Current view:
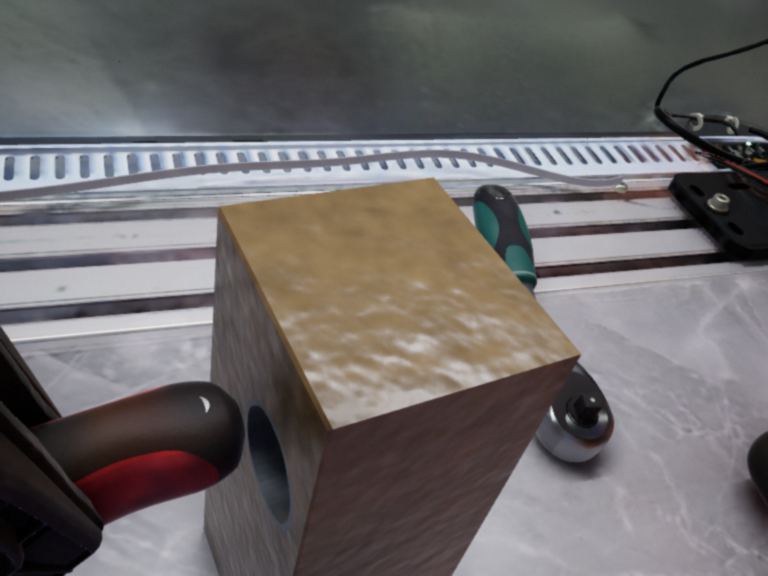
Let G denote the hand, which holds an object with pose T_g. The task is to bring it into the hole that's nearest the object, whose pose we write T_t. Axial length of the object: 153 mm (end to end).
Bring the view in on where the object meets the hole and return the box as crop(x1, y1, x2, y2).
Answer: crop(0, 150, 410, 560)
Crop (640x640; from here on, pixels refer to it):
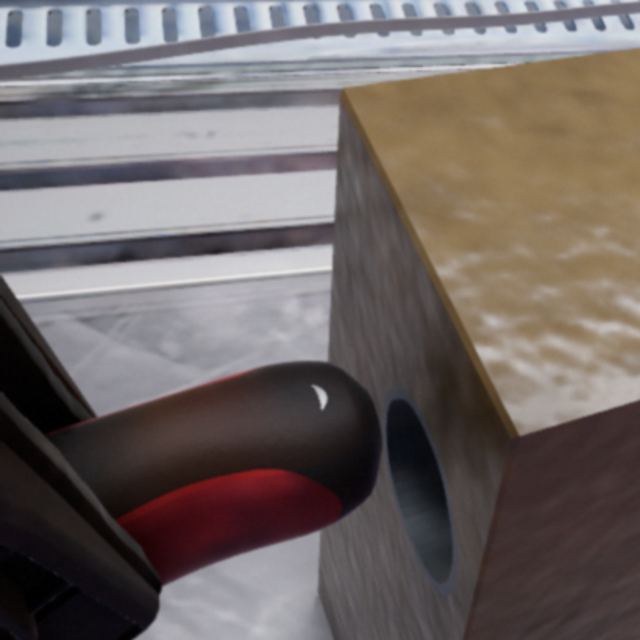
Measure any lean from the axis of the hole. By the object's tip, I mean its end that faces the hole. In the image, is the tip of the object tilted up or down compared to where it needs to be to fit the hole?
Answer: up
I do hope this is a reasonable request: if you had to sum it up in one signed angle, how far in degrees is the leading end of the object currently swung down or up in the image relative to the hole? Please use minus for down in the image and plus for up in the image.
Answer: +3°
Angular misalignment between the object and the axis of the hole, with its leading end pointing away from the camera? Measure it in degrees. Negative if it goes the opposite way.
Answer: -5
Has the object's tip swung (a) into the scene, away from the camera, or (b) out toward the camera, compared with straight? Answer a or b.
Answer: b
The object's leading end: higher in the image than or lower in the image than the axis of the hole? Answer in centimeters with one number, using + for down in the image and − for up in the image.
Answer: -0.95
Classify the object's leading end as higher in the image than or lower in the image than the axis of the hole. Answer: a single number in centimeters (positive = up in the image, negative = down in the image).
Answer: 0.95
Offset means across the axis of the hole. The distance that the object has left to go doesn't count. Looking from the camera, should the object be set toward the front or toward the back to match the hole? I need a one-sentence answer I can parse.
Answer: It should be set toward the back.
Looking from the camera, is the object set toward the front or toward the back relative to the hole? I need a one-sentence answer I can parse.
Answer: It is set toward the front.
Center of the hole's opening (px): [417, 489]
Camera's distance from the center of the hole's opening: 14.1 cm
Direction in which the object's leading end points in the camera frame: [0.89, -0.26, 0.38]
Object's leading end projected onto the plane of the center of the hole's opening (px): [406, 410]
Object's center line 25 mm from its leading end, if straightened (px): [151, 480]
